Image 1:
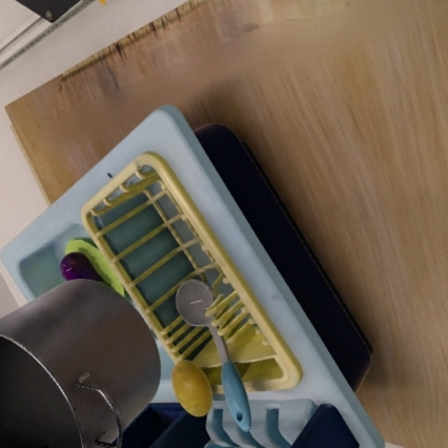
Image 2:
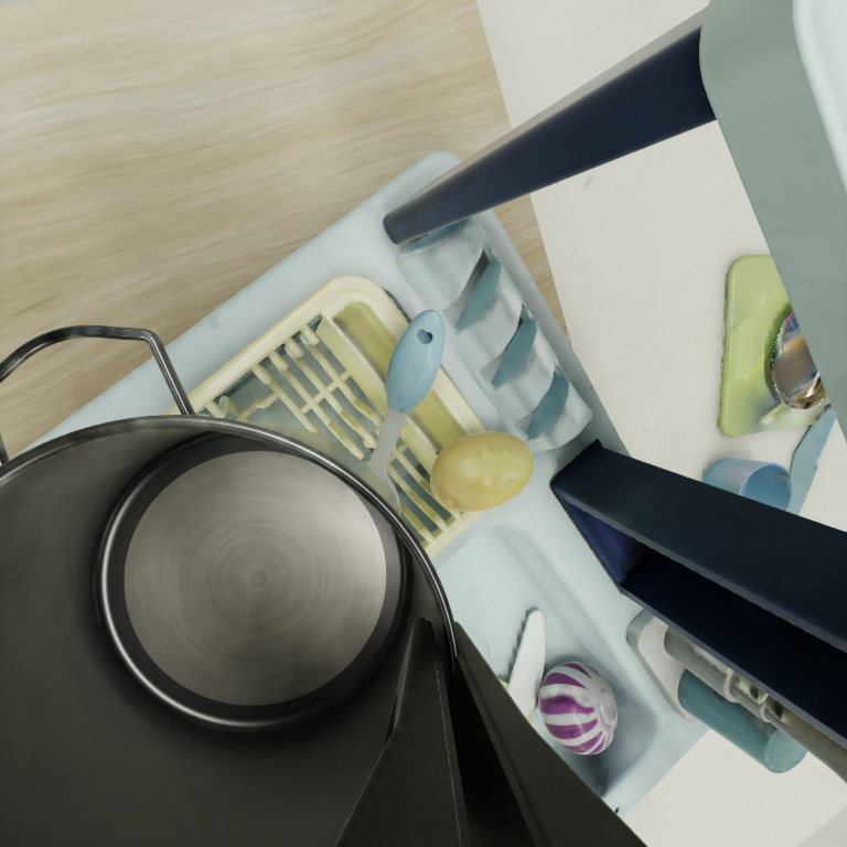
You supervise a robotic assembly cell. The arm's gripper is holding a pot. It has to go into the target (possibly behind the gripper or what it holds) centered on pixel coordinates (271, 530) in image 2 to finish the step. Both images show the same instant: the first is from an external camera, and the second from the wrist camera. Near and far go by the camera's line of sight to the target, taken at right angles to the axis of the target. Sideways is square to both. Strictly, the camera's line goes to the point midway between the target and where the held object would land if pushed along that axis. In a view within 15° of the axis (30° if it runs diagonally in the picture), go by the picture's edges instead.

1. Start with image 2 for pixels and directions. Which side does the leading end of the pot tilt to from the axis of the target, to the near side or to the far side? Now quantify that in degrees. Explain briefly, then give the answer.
Leading end at (258, 578)
50 mm back along its center line: (211, 649)
If it were straight, that would be at (268, 684)
The difference has a component of 42.3 px to the near side
At about 4.33 px/mm, that's 42.3 / 4.33 = 9.8 mm
Its tail end leans asin(9.8 / 50) = 11° that way, so its leading end points to the far side
=> far side, 11°
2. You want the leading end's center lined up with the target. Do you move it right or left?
right
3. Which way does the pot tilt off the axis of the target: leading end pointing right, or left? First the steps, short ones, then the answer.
Leading end at (258, 578)
50 mm back along its center line: (211, 649)
If it were straight, that would be at (268, 684)
The difference has a component of 51.8 px left
At about 5.23 px/mm, that's 51.8 / 5.23 = 9.9 mm
Its tail end leans asin(9.9 / 50) = 11° that way, so its leading end points right
=> right
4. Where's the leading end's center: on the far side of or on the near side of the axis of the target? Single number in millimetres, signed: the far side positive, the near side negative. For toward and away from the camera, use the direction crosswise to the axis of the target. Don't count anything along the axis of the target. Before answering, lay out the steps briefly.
Image 2: leading end at (258, 578), target at (271, 530)
Image 1: leading end at (102, 344), target at (168, 278)
Let g be the gap along the axis, d the offset away from image 2's camera, and s the offset to the right in image 2
s ≈ -6.3 mm
In image 2 it looks 12.8 mm out along the axis: 0.37 g + 0.93 d + 0.03 s = 12.8
In image 1 it looks 57.5 mm out along the axis: 0.84 g + 0.41 d + 0.36 s = 57.5
Solving: g = 79.8 mm, d = -17.8 mm
=> -17.8
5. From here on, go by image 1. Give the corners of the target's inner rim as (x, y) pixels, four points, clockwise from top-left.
(81, 217), (148, 159), (278, 356), (183, 371)
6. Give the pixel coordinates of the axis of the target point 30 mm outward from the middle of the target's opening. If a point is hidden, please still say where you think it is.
(140, 300)
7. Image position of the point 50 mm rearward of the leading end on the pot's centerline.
(44, 389)
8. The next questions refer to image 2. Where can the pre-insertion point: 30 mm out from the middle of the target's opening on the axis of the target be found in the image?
(275, 558)
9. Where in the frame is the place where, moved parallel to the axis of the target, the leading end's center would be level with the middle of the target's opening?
(250, 494)
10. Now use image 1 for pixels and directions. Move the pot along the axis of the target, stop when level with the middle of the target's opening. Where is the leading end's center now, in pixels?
(184, 278)
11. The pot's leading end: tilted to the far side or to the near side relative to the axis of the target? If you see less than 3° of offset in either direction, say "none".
far side
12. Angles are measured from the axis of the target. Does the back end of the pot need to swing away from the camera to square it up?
Yes
